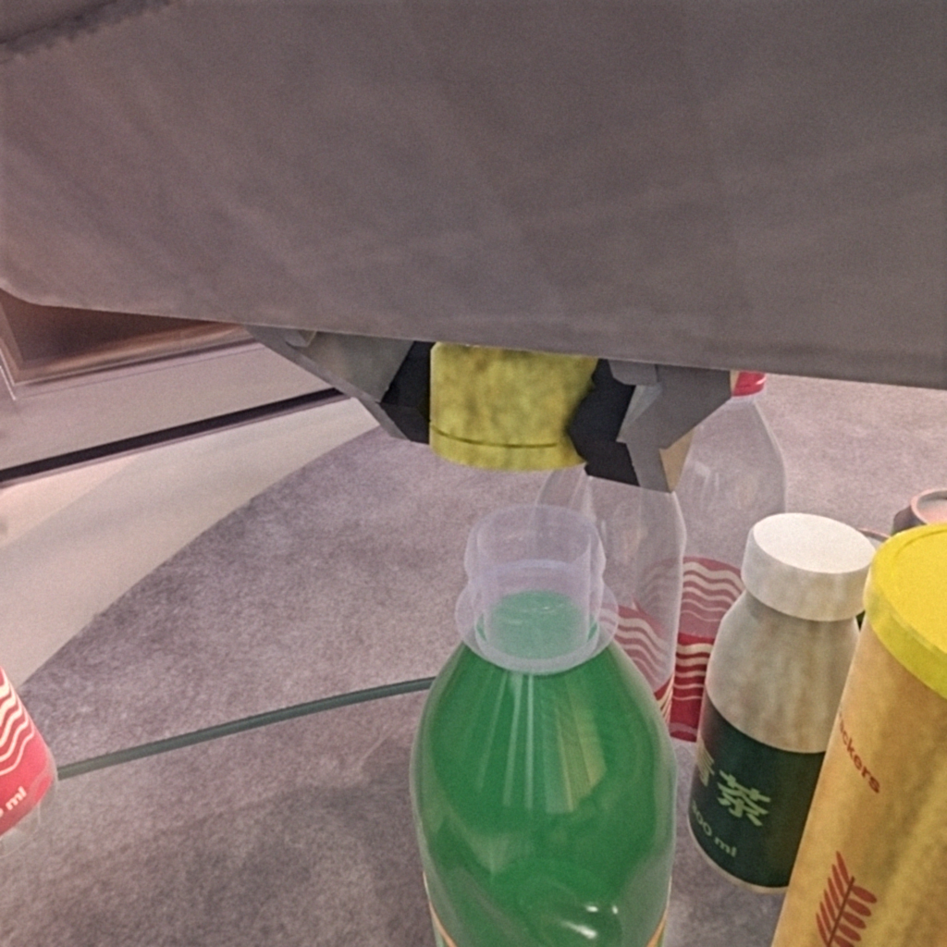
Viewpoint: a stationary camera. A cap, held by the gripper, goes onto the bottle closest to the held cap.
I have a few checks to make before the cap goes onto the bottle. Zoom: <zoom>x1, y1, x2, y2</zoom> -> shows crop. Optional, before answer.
<zoom>370, 330, 690, 650</zoom>
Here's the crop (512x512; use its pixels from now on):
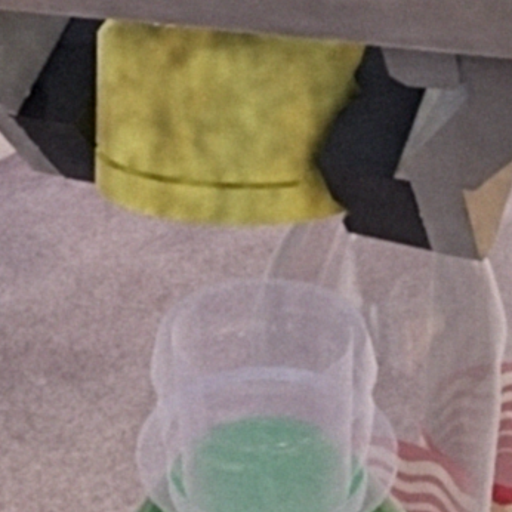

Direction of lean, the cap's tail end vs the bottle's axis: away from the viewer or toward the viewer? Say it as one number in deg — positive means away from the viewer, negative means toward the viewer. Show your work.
If it were straight, the cap would be seen about 65° from end-on
It's seen about 74° from end-on
Its tail end leans 74 - 65 = 9° away from the viewer, so its bottom points toward the viewer
Answer: 9

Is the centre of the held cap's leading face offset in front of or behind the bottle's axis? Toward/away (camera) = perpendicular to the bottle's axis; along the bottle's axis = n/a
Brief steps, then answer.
Bottom at (229, 183), bottle at (261, 330)
Gap along the axis ≈ 17.2 mm
Pushed straight on, it lands at (235, 308)
Its miss has a component of 22.5 px away from the viewer
Scale that way ≈ 4.44 px/mm
Offset = 22.5 / 4.44 = 5.1 mm
Answer: Behind

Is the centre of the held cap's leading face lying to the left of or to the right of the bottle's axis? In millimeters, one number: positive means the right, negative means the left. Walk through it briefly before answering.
Bottom at (229, 183), bottle at (261, 330)
Gap along the axis ≈ 17.2 mm
Pushed straight on, it lands at (235, 308)
Its miss has a component of 24.9 px to the left
Scale that way ≈ 8.21 px/mm
Offset = 24.9 / 8.21 = 3.0 mm
Answer: -3.0

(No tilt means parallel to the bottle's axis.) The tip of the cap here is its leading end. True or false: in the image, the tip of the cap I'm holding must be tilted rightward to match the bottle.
True
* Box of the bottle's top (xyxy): [155, 277, 368, 395]
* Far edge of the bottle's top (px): (257, 276)
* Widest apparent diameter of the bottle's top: 213 px
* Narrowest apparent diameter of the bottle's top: 118 px
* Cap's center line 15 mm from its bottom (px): (234, 53)
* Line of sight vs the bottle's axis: 57°
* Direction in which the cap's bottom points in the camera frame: [-0.02, 0.95, 0.32]
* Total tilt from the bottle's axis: 10°
